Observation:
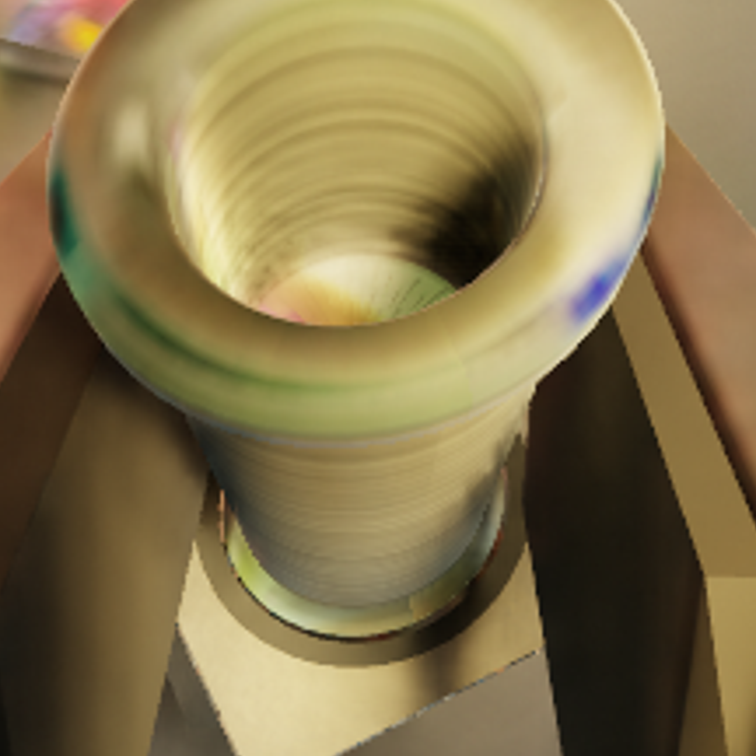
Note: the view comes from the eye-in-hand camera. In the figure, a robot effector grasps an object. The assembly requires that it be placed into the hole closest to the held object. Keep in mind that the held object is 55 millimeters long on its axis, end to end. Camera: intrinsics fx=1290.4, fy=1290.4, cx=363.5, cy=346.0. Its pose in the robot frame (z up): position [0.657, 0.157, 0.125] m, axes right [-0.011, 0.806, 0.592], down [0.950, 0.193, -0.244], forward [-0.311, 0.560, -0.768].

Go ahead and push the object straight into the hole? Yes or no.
No. Swing the object's rear end 5.1° right and 7.6° down in the image, pivoting on its leading end. Then push it straight in.
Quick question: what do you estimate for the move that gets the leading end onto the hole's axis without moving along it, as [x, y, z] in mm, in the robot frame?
[-0.1, 0.4, 0.3]
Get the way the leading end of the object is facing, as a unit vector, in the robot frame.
[-0.02, 0.61, -0.79]
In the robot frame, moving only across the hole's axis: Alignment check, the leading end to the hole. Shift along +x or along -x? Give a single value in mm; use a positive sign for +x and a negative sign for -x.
-0.1
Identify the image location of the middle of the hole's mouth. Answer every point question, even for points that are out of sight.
[365, 503]
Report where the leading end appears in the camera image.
[362, 501]
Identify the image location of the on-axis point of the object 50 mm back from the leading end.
[321, 252]
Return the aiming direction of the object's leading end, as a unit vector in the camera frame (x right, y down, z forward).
[0.03, 0.29, 0.96]
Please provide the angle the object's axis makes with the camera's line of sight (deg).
10.2°
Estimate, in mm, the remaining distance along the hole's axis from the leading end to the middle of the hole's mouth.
Unclear when looking along the axis: probably 0 to 6 mm. A side view would help.
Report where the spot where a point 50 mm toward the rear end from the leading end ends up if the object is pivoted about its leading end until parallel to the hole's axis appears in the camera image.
[450, 437]
